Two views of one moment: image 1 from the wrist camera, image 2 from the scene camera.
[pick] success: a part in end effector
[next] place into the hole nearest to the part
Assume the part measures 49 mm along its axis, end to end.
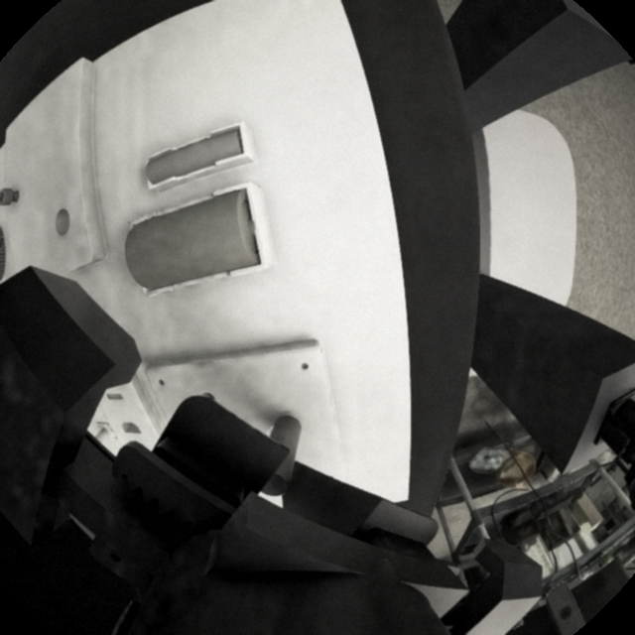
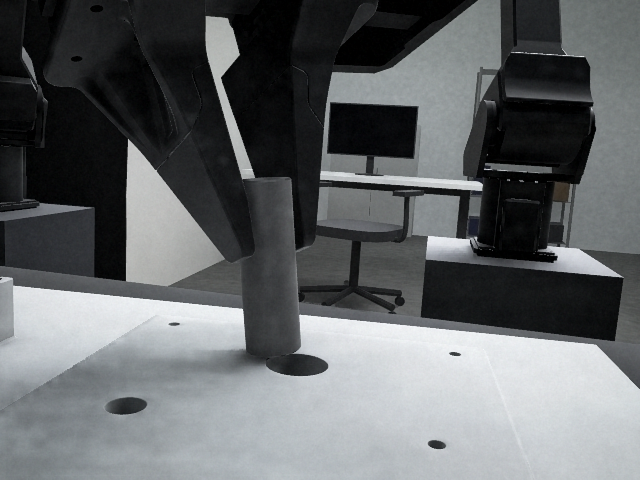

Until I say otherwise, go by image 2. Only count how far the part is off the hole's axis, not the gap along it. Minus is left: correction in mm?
7 mm
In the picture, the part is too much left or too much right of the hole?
Too much left
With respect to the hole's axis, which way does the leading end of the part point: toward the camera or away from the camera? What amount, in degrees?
0 deg
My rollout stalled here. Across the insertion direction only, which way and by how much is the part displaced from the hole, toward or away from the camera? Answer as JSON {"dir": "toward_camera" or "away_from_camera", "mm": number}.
{"dir": "away_from_camera", "mm": 8}
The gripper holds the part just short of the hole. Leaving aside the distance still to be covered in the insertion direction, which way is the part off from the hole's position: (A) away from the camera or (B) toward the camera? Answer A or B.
A
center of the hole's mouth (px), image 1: (281, 435)
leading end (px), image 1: (288, 426)
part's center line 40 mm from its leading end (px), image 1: (274, 472)
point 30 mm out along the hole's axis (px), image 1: (274, 472)
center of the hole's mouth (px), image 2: (297, 363)
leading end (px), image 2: (273, 348)
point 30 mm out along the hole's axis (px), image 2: (303, 257)
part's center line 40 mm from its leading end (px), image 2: (264, 211)
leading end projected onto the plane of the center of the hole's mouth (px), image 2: (273, 353)
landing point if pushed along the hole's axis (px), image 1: (288, 424)
